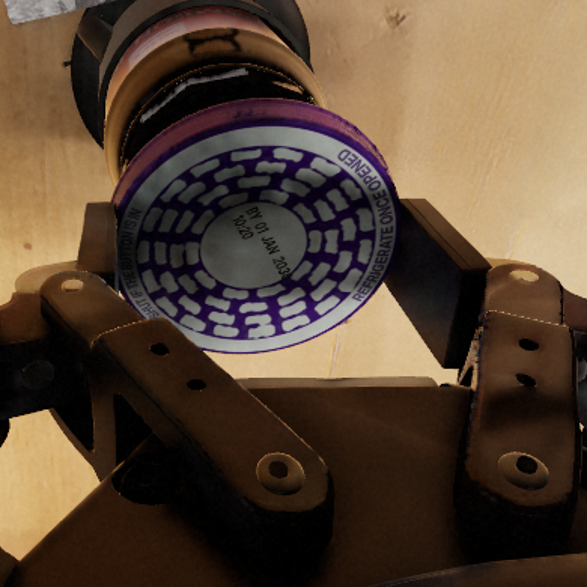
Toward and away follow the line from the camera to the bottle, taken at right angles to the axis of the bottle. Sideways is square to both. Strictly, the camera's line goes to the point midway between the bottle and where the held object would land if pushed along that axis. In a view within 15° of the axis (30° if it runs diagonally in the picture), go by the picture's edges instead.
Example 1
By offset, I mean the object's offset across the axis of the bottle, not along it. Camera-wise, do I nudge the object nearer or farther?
farther
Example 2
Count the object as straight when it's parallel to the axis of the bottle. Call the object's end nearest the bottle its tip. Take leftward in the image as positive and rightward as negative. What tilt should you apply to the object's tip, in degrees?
3°
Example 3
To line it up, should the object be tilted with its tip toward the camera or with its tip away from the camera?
Tilt it 9° with its tip away from the camera.
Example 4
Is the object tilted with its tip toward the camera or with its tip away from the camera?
It's tilted 9° with its tip toward the camera.
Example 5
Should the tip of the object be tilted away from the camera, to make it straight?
Yes
